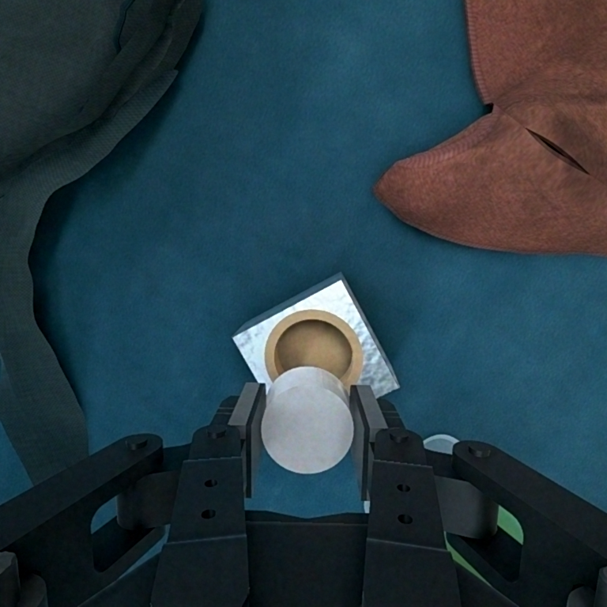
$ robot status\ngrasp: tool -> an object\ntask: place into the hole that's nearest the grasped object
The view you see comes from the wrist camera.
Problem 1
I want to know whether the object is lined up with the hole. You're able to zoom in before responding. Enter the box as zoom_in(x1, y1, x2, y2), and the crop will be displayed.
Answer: zoom_in(170, 220, 420, 470)
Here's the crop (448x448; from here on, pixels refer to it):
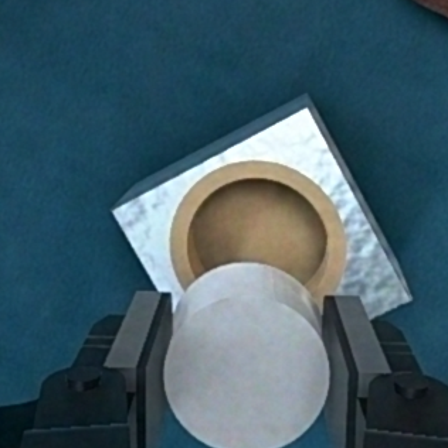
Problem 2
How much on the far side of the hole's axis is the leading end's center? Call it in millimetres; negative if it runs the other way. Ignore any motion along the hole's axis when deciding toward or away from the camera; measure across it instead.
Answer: +12.4
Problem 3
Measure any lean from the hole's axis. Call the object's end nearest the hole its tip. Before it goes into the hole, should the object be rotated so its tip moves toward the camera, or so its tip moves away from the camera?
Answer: It should be rotated so its tip moves toward the camera.
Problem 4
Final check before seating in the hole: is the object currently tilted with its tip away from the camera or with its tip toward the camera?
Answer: It is tilted with its tip 4° away from the camera.
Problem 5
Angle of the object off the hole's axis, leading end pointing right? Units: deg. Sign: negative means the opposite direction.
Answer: -2
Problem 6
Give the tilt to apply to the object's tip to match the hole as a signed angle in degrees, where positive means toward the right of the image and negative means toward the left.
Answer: +2°
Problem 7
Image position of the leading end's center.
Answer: [247, 340]
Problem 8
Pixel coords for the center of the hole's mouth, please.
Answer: [257, 248]
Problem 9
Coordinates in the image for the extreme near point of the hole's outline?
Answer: [269, 178]
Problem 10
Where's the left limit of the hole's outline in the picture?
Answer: [186, 235]
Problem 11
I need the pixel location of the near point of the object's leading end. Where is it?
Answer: [261, 263]
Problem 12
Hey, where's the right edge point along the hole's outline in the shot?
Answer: [329, 261]
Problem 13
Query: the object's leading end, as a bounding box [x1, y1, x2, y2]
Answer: [169, 262, 326, 416]
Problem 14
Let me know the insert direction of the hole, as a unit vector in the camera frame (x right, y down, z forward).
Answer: [0.08, -0.17, 0.98]
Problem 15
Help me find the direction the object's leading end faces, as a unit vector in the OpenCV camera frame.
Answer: [0.02, -0.11, 0.99]
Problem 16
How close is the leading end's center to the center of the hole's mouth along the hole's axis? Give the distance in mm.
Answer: 23.6 mm
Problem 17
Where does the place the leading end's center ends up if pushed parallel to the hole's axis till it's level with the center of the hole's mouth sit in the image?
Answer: [254, 298]
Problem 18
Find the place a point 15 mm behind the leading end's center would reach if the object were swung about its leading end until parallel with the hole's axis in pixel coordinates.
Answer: [242, 373]
